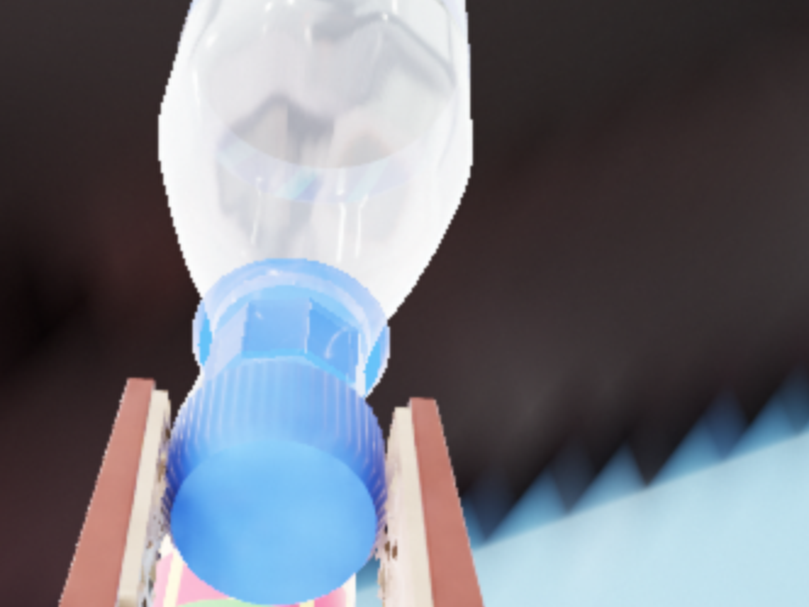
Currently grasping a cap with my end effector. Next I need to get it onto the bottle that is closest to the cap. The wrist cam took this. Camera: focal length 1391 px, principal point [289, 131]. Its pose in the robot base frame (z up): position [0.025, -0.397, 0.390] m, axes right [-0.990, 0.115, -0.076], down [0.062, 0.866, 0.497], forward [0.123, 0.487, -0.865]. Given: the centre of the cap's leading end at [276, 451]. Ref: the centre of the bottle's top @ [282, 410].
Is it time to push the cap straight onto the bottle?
Not yet. Swing the cap's rear end 3° left and 7° away from the camera, pivoting on its leading end. Shift the cap 3.0 mm away from the camera. Then guide it straight on.

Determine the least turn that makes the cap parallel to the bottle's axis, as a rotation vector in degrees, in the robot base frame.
[-6, 4, 0]

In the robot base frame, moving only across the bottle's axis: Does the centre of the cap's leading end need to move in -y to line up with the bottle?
No

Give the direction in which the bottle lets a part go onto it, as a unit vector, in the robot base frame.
[0.00, 0.00, -1.00]

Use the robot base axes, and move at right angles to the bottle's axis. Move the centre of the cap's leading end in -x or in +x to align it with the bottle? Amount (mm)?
0.5 mm +x
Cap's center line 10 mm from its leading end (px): [274, 496]
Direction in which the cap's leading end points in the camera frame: [0.02, -0.40, 0.92]
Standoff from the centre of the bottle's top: 12.0 mm
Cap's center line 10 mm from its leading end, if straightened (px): [270, 502]
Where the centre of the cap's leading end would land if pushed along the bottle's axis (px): [283, 395]
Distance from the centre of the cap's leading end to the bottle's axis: 3.0 mm
